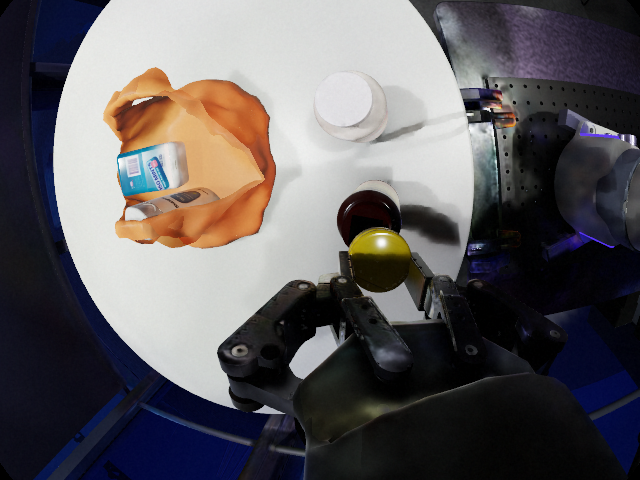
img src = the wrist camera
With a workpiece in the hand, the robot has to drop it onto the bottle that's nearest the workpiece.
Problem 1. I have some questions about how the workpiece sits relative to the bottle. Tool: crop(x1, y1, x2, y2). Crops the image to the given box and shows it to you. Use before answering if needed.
crop(300, 180, 450, 330)
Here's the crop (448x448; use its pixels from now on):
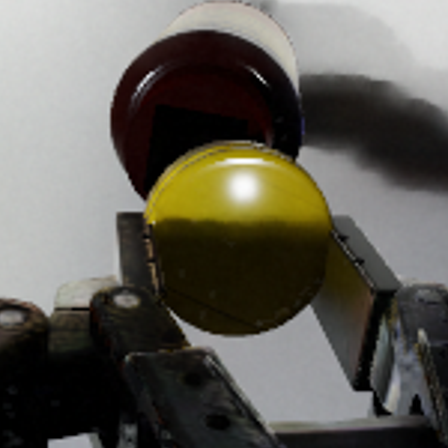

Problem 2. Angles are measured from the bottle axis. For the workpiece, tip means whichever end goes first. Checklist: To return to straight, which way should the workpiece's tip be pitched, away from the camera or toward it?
The tip should be pitched 11.4° toward the camera.

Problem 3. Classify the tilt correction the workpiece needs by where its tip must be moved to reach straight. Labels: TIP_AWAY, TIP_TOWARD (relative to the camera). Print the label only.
TIP_TOWARD

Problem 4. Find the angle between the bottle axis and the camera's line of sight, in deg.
18.2°

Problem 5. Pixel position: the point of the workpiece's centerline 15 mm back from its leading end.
(242, 247)

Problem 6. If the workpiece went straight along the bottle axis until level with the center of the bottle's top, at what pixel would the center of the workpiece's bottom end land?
(233, 217)

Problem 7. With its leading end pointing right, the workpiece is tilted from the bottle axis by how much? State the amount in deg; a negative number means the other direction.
-9.4

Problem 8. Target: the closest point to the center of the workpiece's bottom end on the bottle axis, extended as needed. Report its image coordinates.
(191, 166)

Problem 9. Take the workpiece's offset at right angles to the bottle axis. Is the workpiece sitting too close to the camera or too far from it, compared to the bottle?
Too far

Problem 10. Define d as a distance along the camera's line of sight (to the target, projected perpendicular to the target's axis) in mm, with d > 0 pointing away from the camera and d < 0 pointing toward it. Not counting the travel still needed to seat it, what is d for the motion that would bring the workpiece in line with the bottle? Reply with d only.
-12.0

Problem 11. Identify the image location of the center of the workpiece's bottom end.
(231, 230)

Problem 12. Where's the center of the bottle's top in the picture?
(194, 156)

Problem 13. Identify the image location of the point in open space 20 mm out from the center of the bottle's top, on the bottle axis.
(184, 185)

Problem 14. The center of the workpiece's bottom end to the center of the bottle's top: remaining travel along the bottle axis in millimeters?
7.5 mm

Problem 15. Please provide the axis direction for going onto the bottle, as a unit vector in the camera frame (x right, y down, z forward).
[0.26, -0.32, 0.91]

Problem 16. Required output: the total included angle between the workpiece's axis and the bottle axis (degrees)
14.7°
